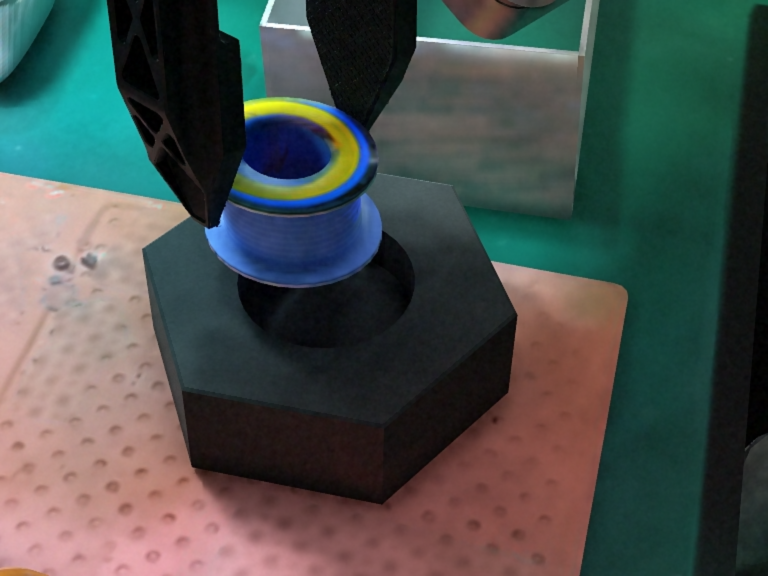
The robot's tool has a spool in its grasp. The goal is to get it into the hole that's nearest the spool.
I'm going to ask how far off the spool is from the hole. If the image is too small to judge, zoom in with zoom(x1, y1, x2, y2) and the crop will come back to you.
zoom(100, 20, 540, 460)
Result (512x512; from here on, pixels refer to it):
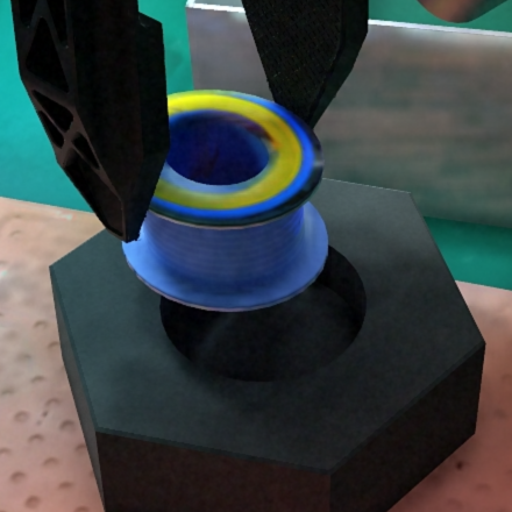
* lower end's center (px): x=225, y=241
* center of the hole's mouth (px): x=263, y=302
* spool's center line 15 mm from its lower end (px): x=229, y=183
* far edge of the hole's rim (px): x=260, y=228
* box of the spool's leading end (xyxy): [121, 177, 327, 311]
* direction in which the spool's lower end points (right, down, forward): [-0.09, 0.74, 0.66]
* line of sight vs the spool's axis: 51 deg
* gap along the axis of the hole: 13.3 mm
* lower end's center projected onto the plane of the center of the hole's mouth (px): x=227, y=286
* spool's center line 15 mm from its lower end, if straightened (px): x=223, y=188
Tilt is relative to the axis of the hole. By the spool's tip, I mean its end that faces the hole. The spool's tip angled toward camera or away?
toward
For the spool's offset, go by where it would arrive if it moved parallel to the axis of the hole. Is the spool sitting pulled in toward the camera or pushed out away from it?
Pushed out away from the camera, 5.0 mm.
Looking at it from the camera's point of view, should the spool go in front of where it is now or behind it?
front
